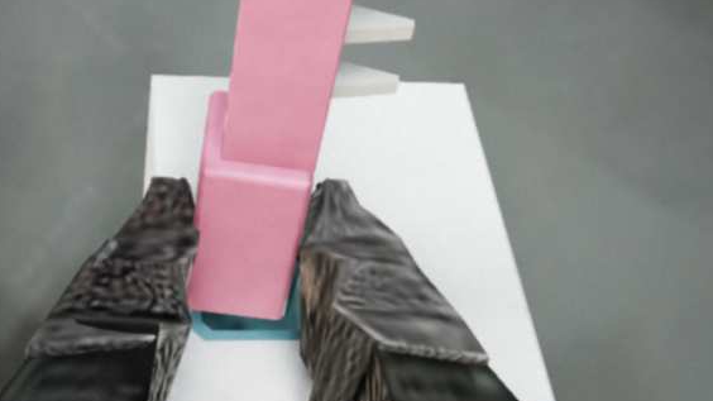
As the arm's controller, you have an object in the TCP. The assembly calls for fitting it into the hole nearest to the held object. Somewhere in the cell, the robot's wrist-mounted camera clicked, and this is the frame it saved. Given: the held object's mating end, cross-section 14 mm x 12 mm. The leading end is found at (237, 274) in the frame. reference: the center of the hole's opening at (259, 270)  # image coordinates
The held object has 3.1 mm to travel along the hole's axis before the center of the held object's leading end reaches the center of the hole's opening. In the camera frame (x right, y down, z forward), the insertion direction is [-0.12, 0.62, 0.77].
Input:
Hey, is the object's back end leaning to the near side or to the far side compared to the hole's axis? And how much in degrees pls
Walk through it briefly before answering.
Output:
If it were straight, the object would be seen about 35° from end-on
It's seen about 40° from end-on
Its back end leans 40 - 35 = 5° to the far side, so its leading end points to the near side
=> Far side, 5°
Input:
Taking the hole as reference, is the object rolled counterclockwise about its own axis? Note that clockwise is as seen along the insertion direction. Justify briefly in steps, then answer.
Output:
Across its leading end, its midline runs from (188, 268) to (285, 280)
Matched to the hole, that would run from (188, 274) to (284, 274)
So it's rolled about 9° clockwise
=> No
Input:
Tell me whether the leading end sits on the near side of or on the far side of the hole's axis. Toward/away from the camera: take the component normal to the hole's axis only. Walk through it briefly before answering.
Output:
Leading end at (237, 274), hole at (259, 270)
Gap along the axis ≈ 3.1 mm
Pushed straight in, it lands at (234, 288)
Its miss has a component of 23.4 px to the near side
Scale that way ≈ 6.52 px/mm
Offset = 23.4 / 6.52 = 3.6 mm
=> Near side
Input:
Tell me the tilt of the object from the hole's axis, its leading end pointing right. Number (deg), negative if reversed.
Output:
1
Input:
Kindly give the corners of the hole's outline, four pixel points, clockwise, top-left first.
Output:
(195, 214), (312, 215), (328, 329), (202, 330)
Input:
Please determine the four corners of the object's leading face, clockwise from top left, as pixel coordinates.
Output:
(194, 227), (287, 238), (282, 326), (182, 313)
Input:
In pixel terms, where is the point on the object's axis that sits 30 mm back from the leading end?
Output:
(267, 89)
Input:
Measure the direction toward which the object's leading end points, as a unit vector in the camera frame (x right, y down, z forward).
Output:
[-0.12, 0.70, 0.71]
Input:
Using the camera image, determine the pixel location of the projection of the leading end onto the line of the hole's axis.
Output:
(263, 256)
